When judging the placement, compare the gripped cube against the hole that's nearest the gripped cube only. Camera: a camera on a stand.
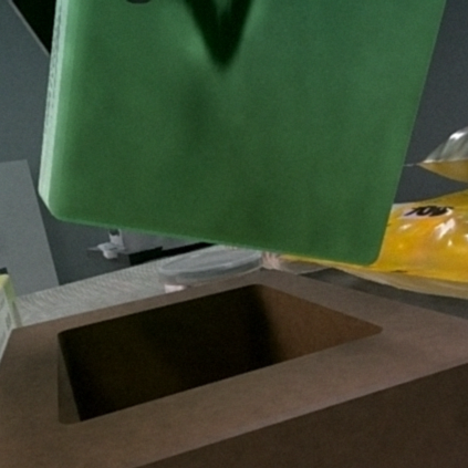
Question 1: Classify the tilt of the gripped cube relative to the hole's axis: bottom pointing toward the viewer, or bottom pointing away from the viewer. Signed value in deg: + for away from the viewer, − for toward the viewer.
-1
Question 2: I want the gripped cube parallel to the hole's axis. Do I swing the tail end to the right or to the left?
left
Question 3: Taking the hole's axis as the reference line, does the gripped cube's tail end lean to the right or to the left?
right
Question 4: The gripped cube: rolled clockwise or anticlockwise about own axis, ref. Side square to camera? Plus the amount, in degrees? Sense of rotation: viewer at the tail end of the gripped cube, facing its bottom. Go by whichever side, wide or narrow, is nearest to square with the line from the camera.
18° anticlockwise
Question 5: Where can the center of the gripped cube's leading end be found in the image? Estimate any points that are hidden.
(183, 228)
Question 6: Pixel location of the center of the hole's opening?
(191, 331)
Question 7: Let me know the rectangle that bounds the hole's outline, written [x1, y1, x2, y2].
[56, 283, 395, 427]
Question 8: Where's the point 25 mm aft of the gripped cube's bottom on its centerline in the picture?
(200, 125)
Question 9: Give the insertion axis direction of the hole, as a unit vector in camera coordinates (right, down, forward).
[0.17, 0.95, 0.26]
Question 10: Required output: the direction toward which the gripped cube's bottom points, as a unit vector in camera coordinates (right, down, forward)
[-0.18, 0.96, 0.23]
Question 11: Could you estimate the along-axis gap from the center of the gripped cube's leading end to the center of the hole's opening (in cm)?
2.7
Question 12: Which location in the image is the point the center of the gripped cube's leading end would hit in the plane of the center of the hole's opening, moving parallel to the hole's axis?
(201, 327)
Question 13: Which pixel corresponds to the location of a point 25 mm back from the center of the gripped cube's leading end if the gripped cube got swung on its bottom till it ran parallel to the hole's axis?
(164, 124)
